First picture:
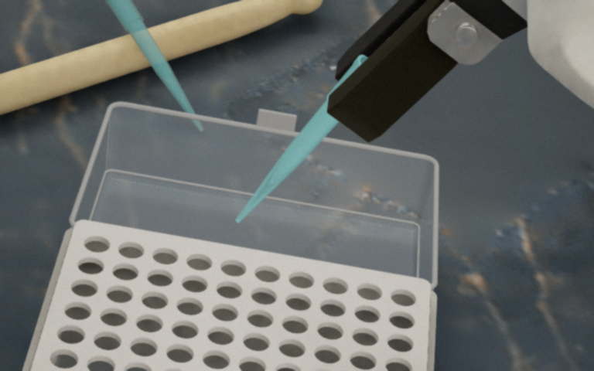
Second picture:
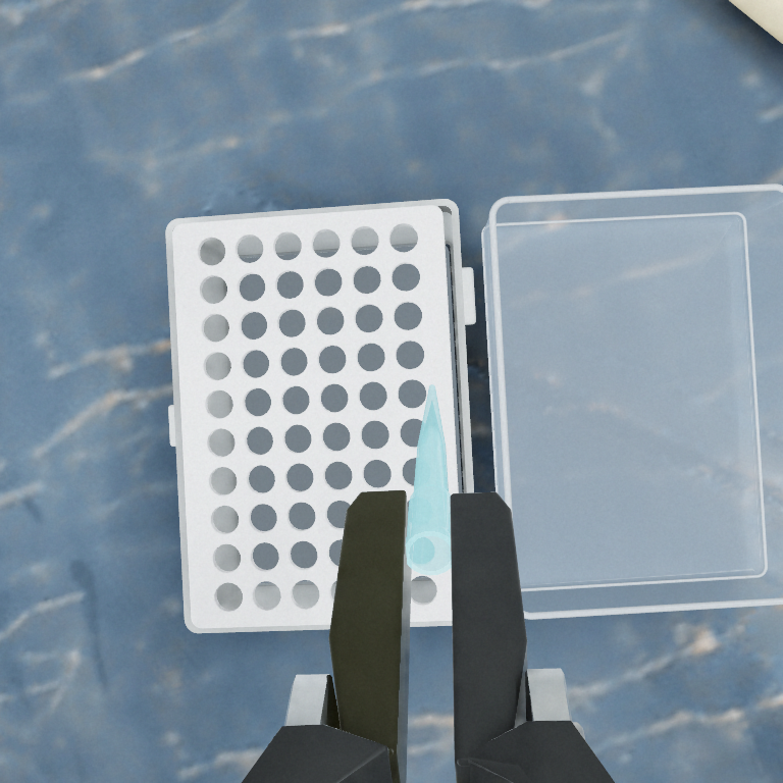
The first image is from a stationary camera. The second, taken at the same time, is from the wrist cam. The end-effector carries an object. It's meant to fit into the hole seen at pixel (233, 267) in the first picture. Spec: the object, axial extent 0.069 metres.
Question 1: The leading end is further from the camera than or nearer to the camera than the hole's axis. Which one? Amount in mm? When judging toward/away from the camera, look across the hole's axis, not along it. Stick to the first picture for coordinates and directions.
further, 6.0 mm
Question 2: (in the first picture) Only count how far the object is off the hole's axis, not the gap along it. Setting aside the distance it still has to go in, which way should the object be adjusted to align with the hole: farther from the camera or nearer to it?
Nearer
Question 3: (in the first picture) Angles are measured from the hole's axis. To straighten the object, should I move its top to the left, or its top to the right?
Top to the left
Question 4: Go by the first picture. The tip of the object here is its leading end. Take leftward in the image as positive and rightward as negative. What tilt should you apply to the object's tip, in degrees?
-26°
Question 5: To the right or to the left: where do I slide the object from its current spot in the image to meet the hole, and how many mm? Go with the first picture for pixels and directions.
To the right, 1.1 mm
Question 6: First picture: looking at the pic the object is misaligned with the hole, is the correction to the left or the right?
to the right
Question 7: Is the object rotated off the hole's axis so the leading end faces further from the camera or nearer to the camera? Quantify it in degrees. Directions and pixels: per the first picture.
0°
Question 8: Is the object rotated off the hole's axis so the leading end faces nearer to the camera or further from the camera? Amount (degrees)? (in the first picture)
0°
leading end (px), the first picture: [237, 220]
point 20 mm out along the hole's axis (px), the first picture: [242, 216]
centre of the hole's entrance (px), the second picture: [411, 393]
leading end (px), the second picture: [432, 387]
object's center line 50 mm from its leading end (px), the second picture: [431, 493]
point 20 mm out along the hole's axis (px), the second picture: [407, 393]
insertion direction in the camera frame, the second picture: [0.08, 0.01, 1.00]
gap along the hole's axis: 13.4 mm
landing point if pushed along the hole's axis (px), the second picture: [433, 388]
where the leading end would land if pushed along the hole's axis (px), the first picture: [231, 255]
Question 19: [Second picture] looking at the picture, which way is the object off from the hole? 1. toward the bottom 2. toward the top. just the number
2
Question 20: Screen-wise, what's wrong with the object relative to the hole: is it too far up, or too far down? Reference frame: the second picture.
It's too far up on the screen.
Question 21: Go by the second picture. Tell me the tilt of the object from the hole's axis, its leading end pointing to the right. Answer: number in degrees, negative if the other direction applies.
-1
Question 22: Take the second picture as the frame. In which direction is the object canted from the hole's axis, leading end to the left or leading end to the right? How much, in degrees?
left, 1°
